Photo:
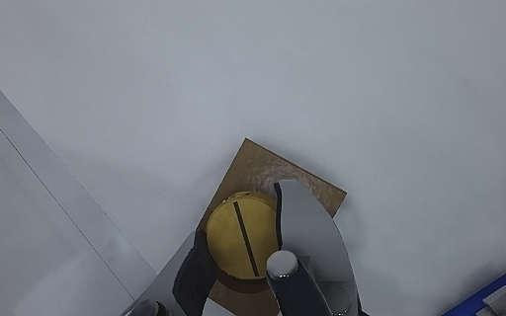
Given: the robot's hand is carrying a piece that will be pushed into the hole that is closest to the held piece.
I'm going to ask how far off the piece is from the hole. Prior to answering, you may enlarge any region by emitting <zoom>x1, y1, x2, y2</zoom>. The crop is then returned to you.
<zoom>150, 66, 400, 316</zoom>
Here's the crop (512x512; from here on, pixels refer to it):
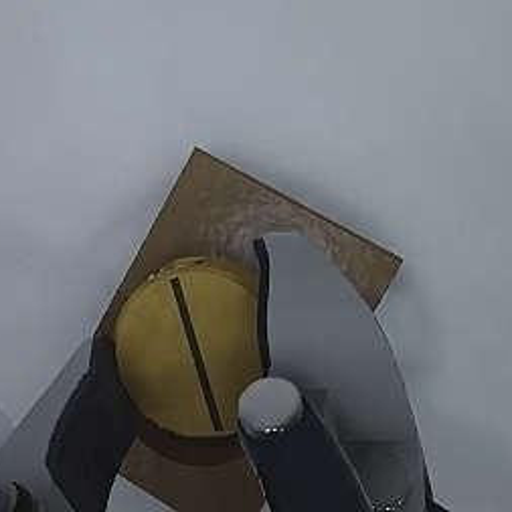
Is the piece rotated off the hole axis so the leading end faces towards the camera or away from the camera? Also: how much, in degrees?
Towards, 3 deg
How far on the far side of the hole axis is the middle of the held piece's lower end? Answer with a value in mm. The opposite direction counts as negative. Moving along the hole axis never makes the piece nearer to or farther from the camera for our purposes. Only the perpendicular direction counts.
-18
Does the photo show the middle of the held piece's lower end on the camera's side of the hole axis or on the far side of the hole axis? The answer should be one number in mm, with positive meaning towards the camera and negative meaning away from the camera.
18
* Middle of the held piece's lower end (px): [205, 330]
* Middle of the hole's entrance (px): [197, 383]
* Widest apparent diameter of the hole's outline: 168 px
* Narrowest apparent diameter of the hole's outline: 159 px
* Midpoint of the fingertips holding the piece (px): [197, 326]
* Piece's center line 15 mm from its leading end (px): [197, 352]
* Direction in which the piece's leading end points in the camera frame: [0.12, -0.04, 0.99]
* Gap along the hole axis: 9 mm
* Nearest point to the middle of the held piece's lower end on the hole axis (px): [192, 397]
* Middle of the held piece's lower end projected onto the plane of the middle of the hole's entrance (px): [209, 321]
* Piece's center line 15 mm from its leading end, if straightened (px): [198, 349]
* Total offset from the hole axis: 18 mm
